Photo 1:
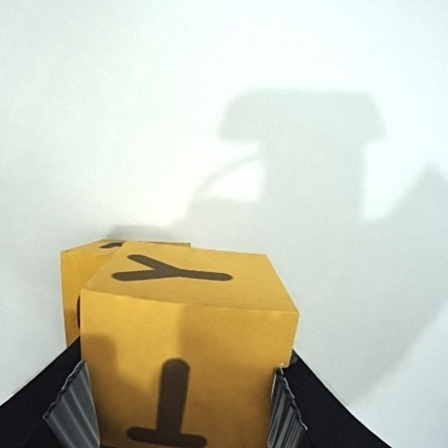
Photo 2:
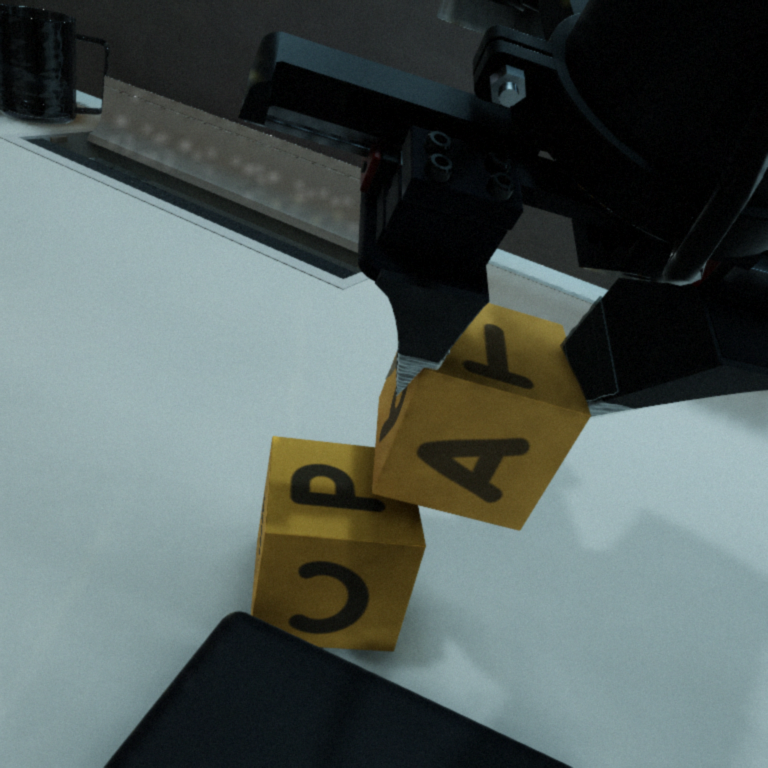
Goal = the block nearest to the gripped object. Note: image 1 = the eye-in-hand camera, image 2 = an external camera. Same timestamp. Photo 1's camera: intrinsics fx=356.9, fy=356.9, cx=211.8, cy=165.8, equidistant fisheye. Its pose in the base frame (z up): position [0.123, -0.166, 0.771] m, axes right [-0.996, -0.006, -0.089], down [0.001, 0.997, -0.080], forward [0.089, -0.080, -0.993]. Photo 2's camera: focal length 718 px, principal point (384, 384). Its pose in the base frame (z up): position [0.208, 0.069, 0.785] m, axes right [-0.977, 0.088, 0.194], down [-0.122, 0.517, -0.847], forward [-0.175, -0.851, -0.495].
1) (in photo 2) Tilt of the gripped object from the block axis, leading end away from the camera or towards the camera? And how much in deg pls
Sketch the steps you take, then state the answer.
If it were straight, the gripped object would be seen about 56° from end-on
It's seen about 52° from end-on
Its tail end leans 56 - 52 = 4° towards the camera, so its leading end points away from the camera
Final answer: Away, 4°
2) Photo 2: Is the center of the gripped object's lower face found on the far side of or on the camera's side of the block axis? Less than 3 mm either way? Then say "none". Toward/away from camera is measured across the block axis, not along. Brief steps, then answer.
Photo 2: leading end at (444, 460), block at (344, 486)
Photo 1: leading end at (190, 311), block at (114, 313)
Let g be the gap along the axis, d the offset away from photo 2's camera, and s the offset to the right in photo 2
s ≈ 30.4 mm
In photo 2 it looks 15.6 mm out along the axis: 0.79 g + 0.62 d - 0.05 s = 15.6
In photo 1 it looks -20.8 mm out along the axis: 0.47 g - 0.75 d - 0.46 s = -20.8
Solving: g = 9.7 mm, d = 15.2 mm
Final answer: Far side
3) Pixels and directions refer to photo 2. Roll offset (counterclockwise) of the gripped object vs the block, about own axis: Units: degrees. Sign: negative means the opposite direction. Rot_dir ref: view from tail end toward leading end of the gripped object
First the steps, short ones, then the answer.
Across its leading end, its midline runs from (375, 442) to (512, 478)
Matched to the block, that would run from (375, 447) to (510, 472)
So it's rolled about 6° clockwise
Final answer: -6
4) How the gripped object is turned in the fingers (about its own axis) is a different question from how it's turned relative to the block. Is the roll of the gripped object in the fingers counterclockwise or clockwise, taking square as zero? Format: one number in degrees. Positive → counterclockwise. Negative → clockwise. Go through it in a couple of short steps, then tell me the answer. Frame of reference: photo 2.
Across its leading end, its midline runs from (375, 442) to (512, 478)
Square in the fingers, that would run from (375, 447) to (510, 473)
So it's rolled about 6° clockwise
Final answer: -6
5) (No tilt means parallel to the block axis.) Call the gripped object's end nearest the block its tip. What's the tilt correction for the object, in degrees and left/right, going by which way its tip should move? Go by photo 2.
7° right
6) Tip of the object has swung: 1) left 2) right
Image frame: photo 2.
1
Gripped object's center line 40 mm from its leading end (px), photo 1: (183, 372)
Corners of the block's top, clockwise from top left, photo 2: (271, 434), (408, 449), (427, 546), (264, 532)
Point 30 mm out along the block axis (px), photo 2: (360, 411)
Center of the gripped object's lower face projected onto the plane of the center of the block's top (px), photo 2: (437, 482)
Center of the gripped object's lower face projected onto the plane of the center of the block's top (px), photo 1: (194, 303)
